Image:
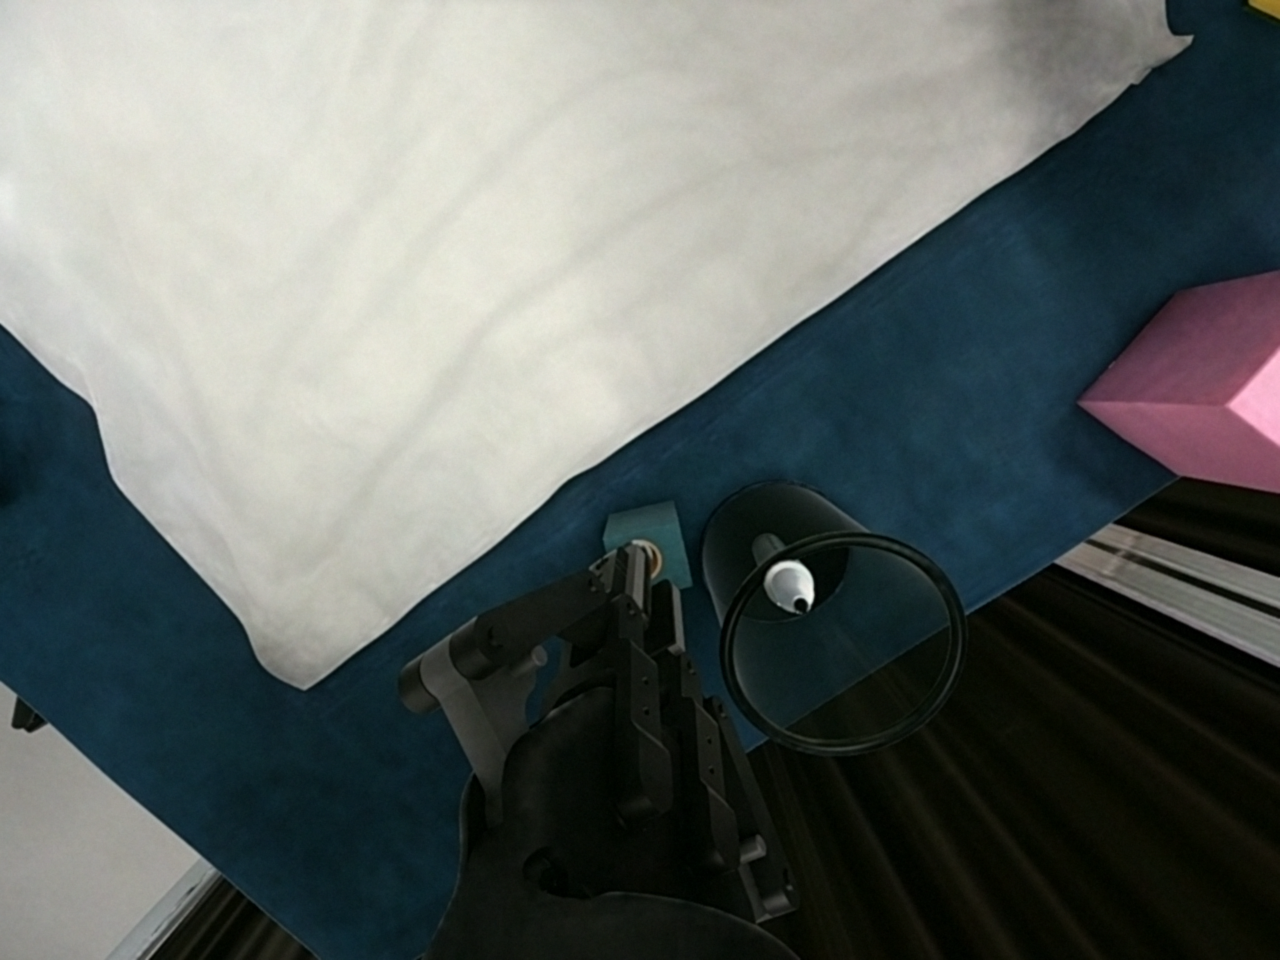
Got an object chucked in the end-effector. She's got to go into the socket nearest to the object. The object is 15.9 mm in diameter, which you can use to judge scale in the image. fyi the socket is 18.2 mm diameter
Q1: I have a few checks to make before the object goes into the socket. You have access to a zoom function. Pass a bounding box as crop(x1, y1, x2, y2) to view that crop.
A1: crop(570, 510, 670, 610)
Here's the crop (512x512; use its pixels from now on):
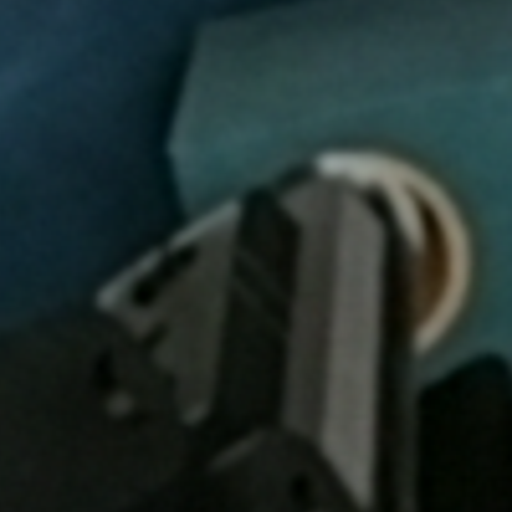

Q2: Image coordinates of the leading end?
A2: (333, 230)

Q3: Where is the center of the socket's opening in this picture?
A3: (352, 263)

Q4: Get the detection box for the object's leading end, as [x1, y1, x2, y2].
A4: [246, 155, 421, 302]

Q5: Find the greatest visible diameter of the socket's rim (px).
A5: 197

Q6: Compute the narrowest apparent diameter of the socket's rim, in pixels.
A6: 185

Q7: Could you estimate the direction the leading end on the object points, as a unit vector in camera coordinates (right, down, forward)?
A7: [0.03, -0.44, 0.90]

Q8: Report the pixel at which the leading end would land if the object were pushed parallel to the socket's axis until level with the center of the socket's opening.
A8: (335, 211)

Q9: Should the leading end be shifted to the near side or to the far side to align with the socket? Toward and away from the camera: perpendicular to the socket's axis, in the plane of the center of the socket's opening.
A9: Far side

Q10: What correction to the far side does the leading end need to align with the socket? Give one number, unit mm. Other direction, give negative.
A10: 5.0

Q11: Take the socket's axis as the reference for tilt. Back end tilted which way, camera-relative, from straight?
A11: Away from the camera.

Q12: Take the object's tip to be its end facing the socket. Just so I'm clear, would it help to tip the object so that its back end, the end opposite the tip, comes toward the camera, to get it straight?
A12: Yes

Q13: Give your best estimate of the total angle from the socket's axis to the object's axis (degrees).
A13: 14
